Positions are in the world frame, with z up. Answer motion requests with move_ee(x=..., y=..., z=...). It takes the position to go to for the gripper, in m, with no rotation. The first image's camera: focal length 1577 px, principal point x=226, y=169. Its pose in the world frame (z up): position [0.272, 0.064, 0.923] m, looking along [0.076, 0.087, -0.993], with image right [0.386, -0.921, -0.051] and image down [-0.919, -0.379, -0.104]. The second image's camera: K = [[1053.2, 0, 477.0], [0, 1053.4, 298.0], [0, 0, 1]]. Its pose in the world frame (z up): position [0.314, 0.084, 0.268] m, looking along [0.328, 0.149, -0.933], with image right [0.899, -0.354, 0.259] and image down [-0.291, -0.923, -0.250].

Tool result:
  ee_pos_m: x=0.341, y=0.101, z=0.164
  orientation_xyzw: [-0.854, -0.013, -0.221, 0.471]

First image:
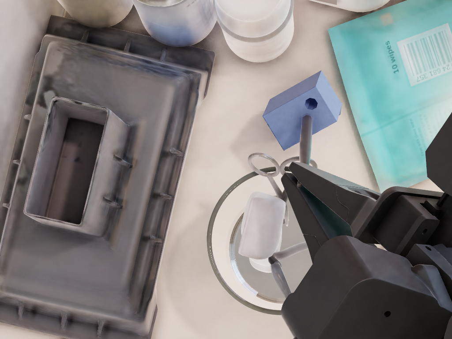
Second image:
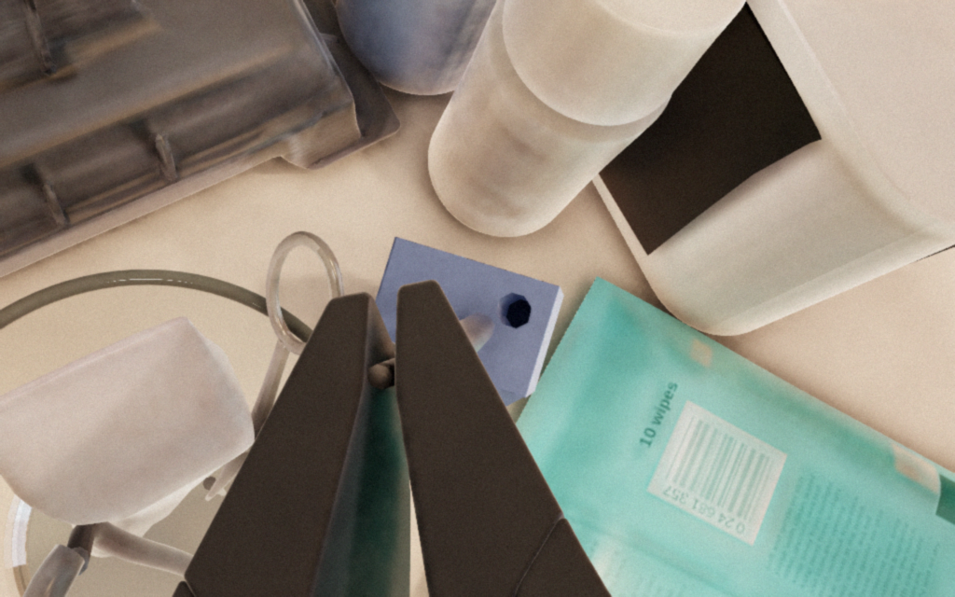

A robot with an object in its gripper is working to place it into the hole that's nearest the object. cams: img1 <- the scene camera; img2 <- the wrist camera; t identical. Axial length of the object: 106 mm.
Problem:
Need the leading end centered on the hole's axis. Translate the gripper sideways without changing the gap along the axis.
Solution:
move_ee(x=0.347, y=0.102, z=0.167)
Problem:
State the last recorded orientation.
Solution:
[-0.854, -0.013, -0.221, 0.471]
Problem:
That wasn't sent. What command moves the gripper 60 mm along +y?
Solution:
move_ee(x=0.341, y=0.161, z=0.164)
